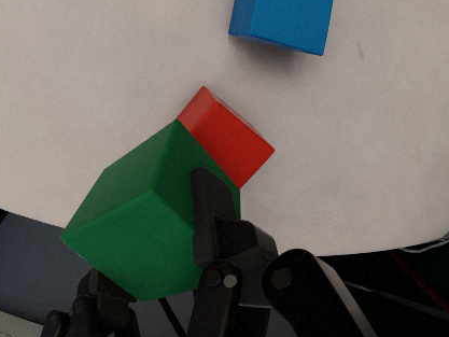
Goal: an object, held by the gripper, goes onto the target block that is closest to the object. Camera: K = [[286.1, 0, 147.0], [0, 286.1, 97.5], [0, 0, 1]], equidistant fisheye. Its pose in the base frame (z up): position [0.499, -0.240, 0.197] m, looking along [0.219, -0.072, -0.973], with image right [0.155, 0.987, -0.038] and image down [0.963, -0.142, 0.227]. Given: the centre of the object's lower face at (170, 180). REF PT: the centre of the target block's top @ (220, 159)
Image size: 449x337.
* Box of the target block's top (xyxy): [159, 100, 276, 209]
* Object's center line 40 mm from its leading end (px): (151, 242)
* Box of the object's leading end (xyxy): [103, 116, 241, 228]
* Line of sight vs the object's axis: 39 degrees
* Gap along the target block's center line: 25 mm
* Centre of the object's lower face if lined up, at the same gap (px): (229, 180)
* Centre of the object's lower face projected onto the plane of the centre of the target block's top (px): (168, 159)
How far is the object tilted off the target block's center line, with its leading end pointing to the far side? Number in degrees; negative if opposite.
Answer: -4
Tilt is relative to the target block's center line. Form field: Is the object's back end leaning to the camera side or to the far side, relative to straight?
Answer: The back end leans 4° to the far side.
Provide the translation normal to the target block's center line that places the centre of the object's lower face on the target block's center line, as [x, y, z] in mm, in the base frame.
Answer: [5.2, 29.2, 0.0]
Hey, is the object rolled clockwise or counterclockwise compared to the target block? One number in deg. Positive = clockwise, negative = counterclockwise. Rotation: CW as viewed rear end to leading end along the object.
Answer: 11
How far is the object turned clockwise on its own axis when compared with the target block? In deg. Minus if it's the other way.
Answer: 11
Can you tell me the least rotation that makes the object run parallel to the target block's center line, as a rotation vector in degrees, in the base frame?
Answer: [-13, -6, 0]
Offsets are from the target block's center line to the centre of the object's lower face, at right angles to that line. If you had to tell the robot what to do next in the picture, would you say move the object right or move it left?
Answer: I'd say move it right.
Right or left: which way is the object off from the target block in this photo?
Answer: It's off to the left.
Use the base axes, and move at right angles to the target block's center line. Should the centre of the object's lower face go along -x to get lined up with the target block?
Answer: No
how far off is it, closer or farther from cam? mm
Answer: closer, 9 mm
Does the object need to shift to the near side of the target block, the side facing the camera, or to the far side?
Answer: far
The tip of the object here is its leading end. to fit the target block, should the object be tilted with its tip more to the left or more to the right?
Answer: left
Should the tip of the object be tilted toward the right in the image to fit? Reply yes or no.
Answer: no
